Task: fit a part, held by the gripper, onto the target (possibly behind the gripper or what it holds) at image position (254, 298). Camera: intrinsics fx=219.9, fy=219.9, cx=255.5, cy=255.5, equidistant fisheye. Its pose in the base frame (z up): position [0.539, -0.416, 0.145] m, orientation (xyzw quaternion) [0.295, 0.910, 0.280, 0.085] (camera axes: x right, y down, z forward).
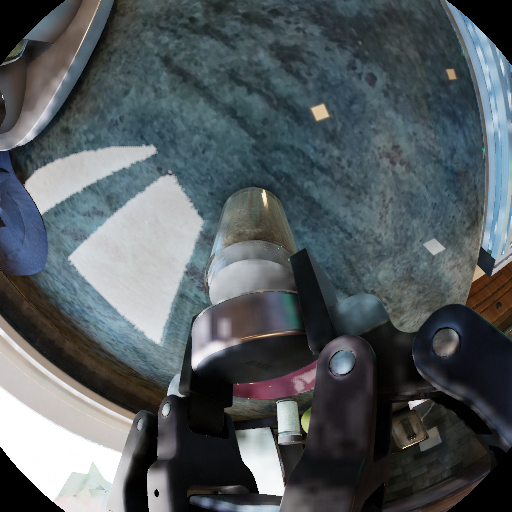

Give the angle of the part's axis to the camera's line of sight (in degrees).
62
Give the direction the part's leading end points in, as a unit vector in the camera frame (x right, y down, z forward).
[-0.18, -0.67, 0.72]
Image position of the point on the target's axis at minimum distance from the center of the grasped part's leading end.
(255, 327)
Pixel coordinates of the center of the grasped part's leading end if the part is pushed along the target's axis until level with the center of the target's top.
(255, 299)
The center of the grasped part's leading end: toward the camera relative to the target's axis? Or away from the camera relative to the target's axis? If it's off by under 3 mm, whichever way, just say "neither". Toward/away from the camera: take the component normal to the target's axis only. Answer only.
neither
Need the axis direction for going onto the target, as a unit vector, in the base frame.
[0.00, 0.00, -1.00]
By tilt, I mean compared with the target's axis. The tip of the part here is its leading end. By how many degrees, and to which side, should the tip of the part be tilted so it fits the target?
10° to the right
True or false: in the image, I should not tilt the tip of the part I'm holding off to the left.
True
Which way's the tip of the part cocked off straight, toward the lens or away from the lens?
Toward
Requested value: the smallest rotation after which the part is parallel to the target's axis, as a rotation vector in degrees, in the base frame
[13, 3, 0]
